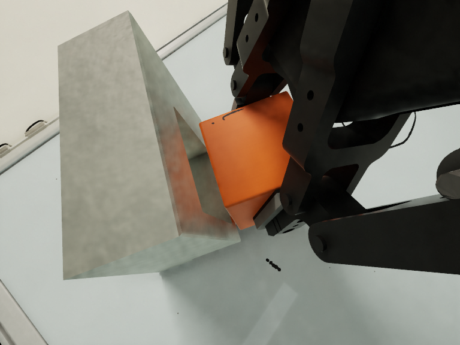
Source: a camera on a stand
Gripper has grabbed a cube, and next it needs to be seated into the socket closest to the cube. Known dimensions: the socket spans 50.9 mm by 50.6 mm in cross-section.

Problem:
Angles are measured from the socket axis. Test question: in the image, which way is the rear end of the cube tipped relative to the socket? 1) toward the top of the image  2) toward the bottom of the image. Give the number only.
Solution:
2
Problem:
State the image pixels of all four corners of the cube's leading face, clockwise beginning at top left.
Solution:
(197,122), (218,165), (239,230), (224,208)
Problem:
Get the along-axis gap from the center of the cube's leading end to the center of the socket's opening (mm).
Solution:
2.8 mm
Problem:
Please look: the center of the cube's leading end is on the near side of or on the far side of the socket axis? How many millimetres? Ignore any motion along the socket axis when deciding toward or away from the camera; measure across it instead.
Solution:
Hard to tell from this view: somewhere between 7.0 mm to the far side and 18.0 mm to the far side. I'd look again from closer, or from another side.
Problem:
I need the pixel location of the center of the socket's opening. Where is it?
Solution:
(206,172)
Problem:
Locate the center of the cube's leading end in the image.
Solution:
(220,181)
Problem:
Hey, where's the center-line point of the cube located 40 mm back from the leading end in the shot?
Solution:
(285,157)
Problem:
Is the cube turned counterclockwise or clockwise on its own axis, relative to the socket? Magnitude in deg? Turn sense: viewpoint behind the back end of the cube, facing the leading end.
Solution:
Clockwise, 5.9 degrees
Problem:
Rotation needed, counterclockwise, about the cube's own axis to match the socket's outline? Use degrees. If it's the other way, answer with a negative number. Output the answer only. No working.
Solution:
+5.9
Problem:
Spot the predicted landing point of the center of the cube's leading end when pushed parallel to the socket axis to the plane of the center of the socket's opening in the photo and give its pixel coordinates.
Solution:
(216,182)
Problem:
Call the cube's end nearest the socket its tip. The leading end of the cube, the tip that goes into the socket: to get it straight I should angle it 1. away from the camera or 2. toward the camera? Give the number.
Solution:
1
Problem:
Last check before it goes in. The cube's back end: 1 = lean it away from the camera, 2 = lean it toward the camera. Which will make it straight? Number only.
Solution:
2
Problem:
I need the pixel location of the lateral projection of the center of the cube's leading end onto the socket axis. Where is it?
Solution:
(211,170)
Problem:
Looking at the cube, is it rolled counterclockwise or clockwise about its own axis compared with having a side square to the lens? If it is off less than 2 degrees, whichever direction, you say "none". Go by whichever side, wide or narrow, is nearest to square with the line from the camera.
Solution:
Clockwise
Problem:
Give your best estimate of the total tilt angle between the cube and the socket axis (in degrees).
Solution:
5.2 degrees
